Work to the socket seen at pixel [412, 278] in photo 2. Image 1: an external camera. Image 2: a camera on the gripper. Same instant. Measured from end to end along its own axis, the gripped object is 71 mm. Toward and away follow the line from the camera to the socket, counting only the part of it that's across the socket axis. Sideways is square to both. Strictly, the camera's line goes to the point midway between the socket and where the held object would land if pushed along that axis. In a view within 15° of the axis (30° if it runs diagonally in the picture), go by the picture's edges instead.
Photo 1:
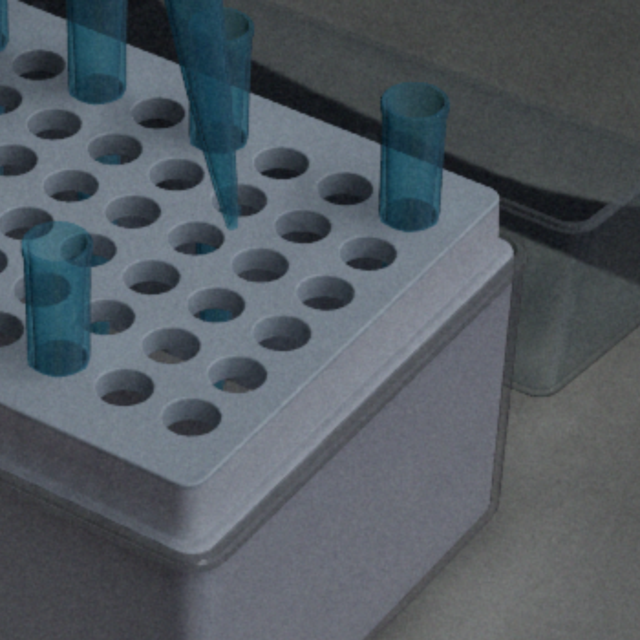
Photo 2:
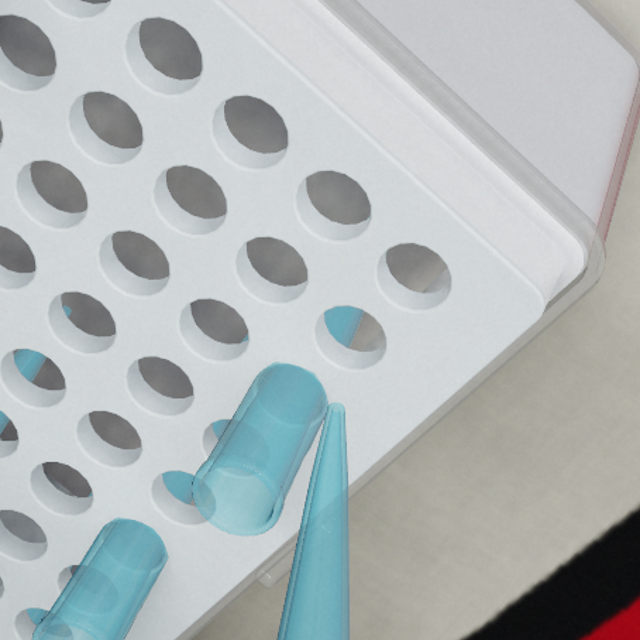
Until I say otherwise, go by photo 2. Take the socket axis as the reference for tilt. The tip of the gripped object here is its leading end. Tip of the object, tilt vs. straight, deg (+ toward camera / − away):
4°
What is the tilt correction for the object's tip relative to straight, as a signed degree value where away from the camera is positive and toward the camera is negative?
+4°
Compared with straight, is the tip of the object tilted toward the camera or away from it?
The tip is tilted 4° toward the camera.
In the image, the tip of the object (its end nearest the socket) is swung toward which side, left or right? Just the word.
left
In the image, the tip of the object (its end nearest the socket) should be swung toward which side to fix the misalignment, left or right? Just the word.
right
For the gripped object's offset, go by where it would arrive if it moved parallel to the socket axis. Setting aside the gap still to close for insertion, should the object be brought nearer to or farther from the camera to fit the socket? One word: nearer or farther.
farther
